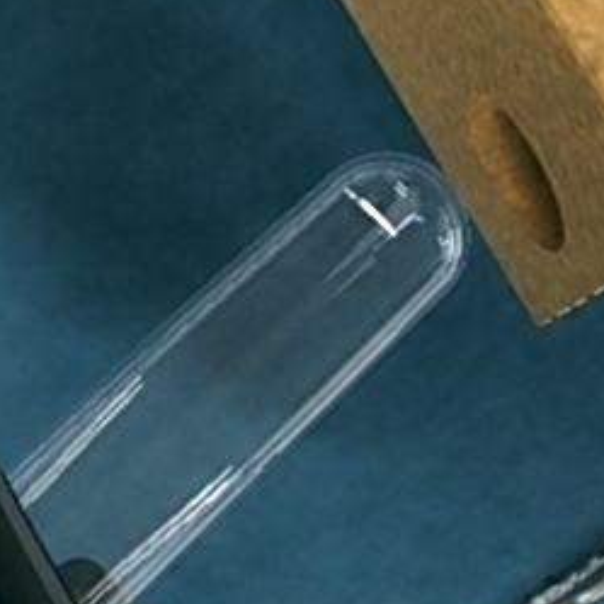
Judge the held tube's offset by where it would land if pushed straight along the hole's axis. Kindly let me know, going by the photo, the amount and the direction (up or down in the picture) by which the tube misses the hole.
Up, 3.0 mm
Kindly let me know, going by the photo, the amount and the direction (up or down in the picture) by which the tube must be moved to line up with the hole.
Down, 3.0 mm
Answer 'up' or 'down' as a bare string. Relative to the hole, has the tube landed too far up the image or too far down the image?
up
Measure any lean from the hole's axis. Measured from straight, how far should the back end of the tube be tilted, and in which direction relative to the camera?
14°, away from the camera
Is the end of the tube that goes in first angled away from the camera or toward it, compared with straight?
away
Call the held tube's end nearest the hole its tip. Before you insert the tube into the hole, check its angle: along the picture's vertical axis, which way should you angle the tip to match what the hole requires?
Down
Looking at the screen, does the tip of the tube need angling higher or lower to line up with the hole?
Lower
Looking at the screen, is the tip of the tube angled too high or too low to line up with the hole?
Too high
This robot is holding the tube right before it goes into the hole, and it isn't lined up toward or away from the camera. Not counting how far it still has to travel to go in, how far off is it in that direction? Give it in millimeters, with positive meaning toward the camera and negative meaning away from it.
-5.2 mm
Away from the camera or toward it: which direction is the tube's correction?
Toward the camera.
